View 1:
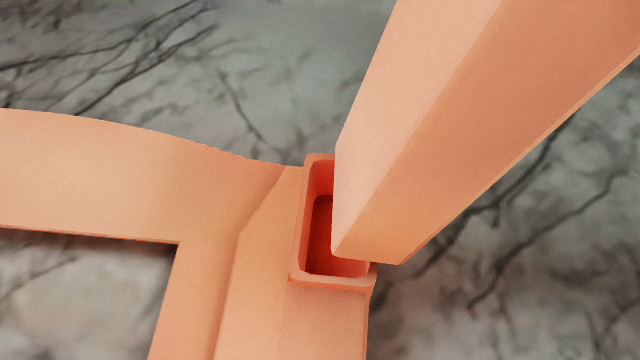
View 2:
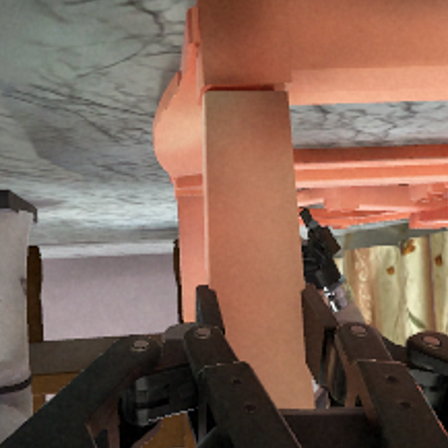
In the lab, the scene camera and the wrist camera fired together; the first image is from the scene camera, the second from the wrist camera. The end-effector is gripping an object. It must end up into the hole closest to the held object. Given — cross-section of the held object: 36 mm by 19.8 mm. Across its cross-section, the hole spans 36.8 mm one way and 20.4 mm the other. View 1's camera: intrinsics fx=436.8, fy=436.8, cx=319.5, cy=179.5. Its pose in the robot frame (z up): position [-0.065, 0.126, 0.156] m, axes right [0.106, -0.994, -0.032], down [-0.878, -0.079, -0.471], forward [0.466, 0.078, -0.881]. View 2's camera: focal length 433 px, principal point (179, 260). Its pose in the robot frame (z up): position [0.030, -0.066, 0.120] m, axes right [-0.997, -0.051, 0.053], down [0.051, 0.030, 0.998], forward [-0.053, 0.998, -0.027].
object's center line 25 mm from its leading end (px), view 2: (245, 156)
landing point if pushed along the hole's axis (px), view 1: (366, 210)
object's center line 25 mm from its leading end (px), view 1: (401, 149)
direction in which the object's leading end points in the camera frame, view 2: [-0.01, -0.97, 0.26]
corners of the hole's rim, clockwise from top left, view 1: (310, 157), (376, 162), (369, 280), (295, 273)
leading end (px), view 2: (243, 105)
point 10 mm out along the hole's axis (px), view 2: (244, 116)

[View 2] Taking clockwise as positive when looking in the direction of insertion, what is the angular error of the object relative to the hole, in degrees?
-3°

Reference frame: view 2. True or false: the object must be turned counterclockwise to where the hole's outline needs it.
False
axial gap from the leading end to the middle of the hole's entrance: 8 mm
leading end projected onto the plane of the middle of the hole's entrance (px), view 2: (242, 87)
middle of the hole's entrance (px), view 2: (243, 95)

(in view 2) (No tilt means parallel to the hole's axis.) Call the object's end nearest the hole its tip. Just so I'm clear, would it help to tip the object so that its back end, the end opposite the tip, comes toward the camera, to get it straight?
No

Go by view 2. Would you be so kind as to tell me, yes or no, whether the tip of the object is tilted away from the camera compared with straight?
Yes

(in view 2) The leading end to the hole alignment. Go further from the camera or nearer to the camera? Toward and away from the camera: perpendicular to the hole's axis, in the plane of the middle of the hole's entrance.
further

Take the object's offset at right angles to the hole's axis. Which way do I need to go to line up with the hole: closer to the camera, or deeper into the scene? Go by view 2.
Deeper into the scene.
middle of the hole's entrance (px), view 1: (338, 214)
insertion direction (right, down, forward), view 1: [0.03, 0.47, 0.88]
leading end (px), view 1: (368, 198)
